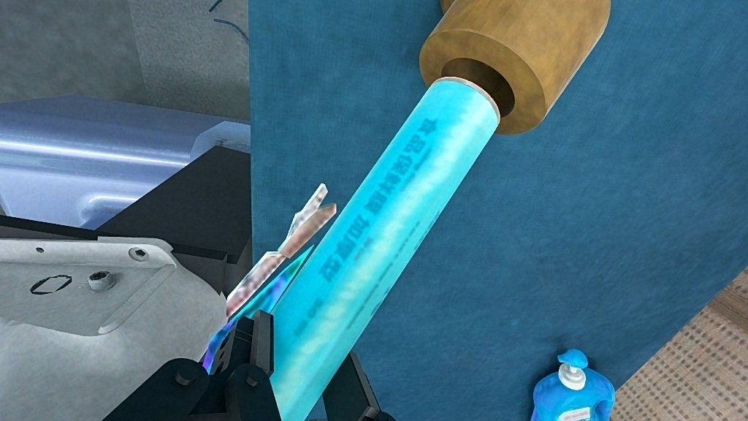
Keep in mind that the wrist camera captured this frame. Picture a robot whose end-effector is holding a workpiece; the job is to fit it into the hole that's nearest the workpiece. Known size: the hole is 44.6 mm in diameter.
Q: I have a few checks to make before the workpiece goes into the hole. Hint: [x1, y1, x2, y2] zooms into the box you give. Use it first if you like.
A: [230, 0, 600, 370]
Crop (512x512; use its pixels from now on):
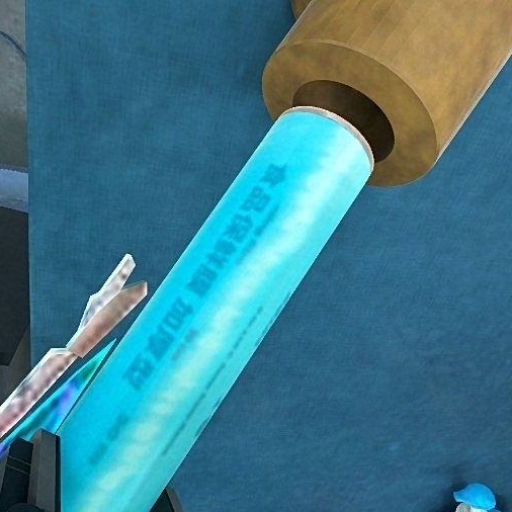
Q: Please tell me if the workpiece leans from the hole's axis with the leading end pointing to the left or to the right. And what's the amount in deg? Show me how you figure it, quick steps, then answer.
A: Leading end at [324, 146]
50 mm back along its center line: [253, 249]
If it were straight, that would be at [250, 250]
The difference has a component of 2.3 px to the right
At about 2.62 px/mm, that's 2.3 / 2.62 = 0.9 mm
Its back end leans asin(0.9 / 50) = 1° that way, so its leading end points to the left
Final answer: left, 1°
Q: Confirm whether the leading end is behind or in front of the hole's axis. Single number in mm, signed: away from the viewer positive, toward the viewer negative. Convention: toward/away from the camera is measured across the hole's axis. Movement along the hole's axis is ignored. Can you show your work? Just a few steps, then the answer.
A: Leading end at [324, 146], hole at [340, 126]
Gap along the axis ≈ 12.2 mm
Pushed straight in, it lands at [341, 121]
Its miss has a component of 4.6 px toward the viewer
Scale that way ≈ 1.55 px/mm
Offset = 4.6 / 1.55 = 3.0 mm
Final answer: -3.0
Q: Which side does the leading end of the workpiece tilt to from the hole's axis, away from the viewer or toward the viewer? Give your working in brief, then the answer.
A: If it were straight, the workpiece would be seen about 61° from end-on
It's seen about 57° from end-on
Its back end leans 61 - 57 = 4° toward the viewer, so its leading end points away from the viewer
Final answer: away
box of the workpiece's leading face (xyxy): [278, 102, 375, 182]
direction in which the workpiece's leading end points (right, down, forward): [0.57, -0.82, 0.11]
